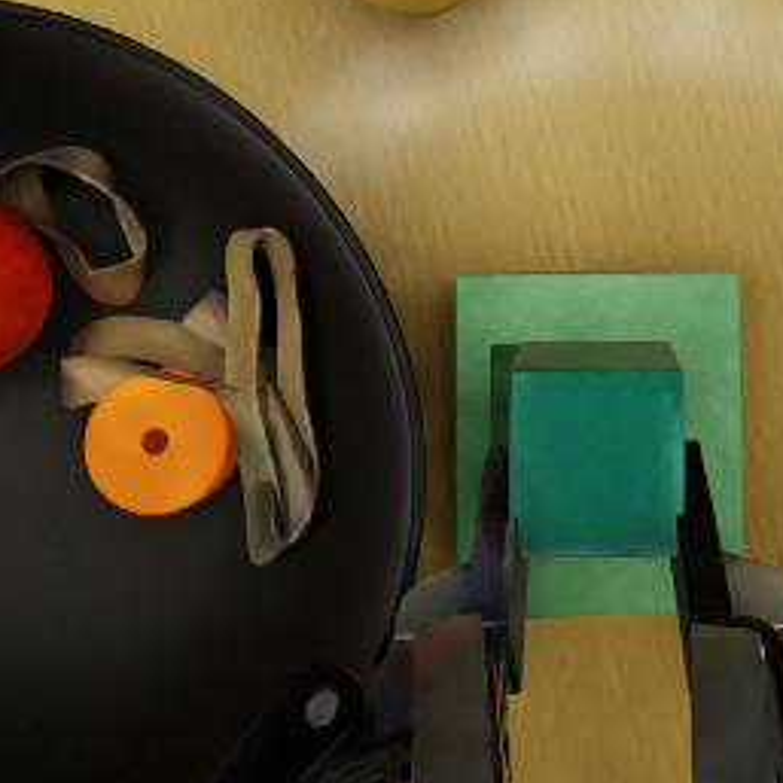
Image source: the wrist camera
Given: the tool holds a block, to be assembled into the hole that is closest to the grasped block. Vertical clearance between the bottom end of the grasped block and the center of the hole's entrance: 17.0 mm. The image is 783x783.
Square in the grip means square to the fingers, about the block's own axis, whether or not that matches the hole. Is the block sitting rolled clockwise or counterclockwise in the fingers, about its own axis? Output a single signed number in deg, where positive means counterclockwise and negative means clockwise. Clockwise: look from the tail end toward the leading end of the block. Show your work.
Across its leading end, its midline runs from x=523, y=421 to x=672, y=423
Square in the fingers, that would run from x=523, y=424 to x=672, y=419
So it's rolled about 3° clockwise
So: -3
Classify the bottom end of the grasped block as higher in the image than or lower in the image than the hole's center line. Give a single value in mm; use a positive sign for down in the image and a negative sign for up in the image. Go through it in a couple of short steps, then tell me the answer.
Leading end at x=597, y=422, hole at x=563, y=423
Gap along the axis ≈ 17.0 mm
Pushed straight in, it lands at x=590, y=406
Its miss has a component of 16.8 px up in the image
Scale that way ≈ 4.43 px/mm
Offset = 16.8 / 4.43 = 3.8 mm
So: -3.8
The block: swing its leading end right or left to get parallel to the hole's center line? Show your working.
Leading end at x=597, y=422
20 mm back along its center line: x=594, y=456
If it were straight, that would be at x=609, y=446
The difference has a component of 14.3 px left
At about 5.49 px/mm, that's 14.3 / 5.49 = 2.6 mm
Its tail end leans asin(2.6 / 20) = 7° that way, so its leading end points right
So: left
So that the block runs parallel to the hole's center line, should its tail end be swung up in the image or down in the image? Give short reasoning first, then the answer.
Leading end at x=597, y=422
20 mm back along its center line: x=594, y=456
If it were straight, that would be at x=609, y=446
The difference has a component of 10.7 px down in the image
At about 5.57 px/mm, that's 10.7 / 5.57 = 1.9 mm
Its tail end leans asin(1.9 / 20) = 5° that way, so its leading end points up in the image
So: up
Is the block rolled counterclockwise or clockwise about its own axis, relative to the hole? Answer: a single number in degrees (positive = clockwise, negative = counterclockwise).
0
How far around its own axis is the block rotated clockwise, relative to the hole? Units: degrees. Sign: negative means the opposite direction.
0
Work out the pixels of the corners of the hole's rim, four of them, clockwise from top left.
x=488, y=343, x=636, y=340, x=638, y=502, x=489, y=507
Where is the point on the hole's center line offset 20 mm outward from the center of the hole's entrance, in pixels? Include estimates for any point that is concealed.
x=569, y=444
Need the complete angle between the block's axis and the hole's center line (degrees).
9 deg
